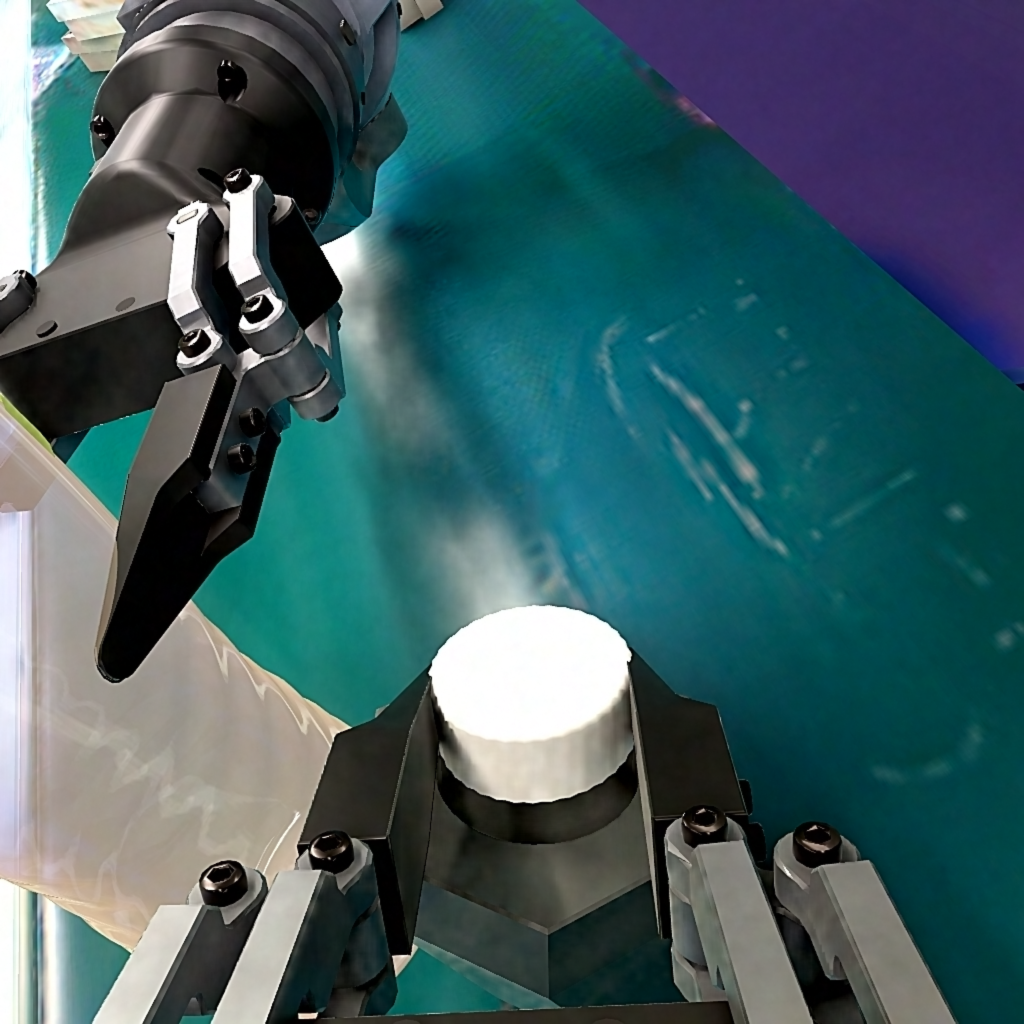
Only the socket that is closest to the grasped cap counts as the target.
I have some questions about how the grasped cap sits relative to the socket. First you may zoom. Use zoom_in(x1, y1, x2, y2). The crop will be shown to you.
zoom_in(380, 580, 720, 920)
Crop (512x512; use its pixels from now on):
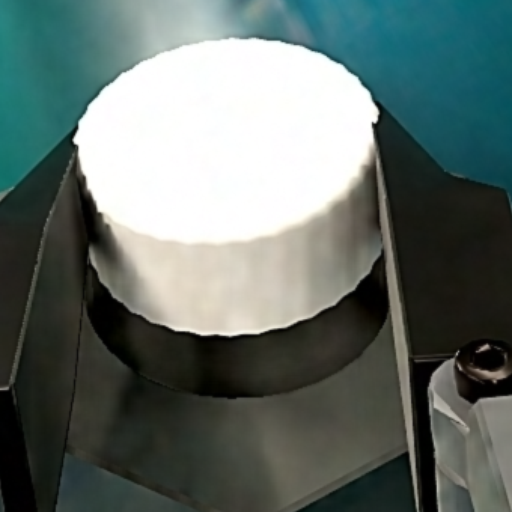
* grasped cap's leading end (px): (237, 223)
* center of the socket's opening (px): (237, 279)
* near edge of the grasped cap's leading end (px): (240, 337)
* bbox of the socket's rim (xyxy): [84, 179, 392, 398]
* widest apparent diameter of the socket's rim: 308 px
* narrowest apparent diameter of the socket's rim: 217 px
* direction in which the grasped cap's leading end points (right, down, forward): [0.11, 0.85, 0.51]
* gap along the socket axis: 11 mm
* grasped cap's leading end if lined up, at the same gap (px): (236, 212)
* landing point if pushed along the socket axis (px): (238, 290)
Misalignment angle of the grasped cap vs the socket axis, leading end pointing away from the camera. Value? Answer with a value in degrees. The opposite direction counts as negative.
2
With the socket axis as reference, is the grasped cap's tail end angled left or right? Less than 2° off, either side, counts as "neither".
left
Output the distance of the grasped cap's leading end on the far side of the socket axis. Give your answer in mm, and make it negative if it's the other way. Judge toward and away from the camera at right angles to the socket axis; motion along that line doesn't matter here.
-2
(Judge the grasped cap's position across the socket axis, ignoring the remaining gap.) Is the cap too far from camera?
No
